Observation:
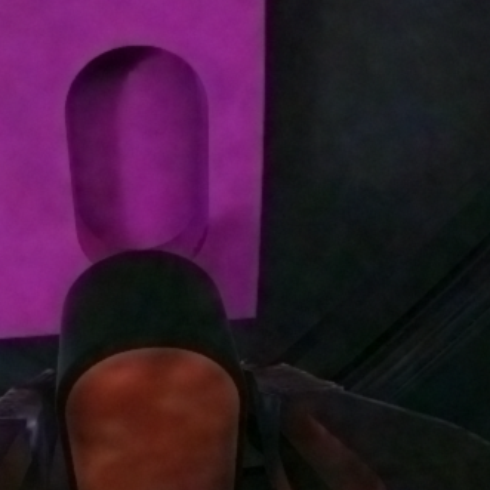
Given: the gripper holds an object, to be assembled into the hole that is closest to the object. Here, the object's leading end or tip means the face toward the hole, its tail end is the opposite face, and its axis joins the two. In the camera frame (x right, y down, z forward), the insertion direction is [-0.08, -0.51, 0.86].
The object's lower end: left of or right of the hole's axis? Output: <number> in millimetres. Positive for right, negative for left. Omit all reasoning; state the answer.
-6.8
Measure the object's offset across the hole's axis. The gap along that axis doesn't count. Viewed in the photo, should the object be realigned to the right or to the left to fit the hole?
Right
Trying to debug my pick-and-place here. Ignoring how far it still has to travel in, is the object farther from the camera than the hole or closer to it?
Farther
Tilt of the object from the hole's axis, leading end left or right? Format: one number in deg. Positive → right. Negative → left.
1
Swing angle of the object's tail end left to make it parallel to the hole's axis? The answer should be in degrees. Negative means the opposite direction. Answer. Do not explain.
-1
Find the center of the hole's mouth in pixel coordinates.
(140, 171)
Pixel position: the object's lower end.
(145, 370)
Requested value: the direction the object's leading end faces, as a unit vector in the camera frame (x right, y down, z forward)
[-0.06, -0.52, 0.85]
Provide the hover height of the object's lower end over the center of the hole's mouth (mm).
43.0 mm
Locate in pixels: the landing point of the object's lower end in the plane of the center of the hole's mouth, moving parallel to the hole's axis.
(133, 280)
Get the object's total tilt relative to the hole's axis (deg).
1°
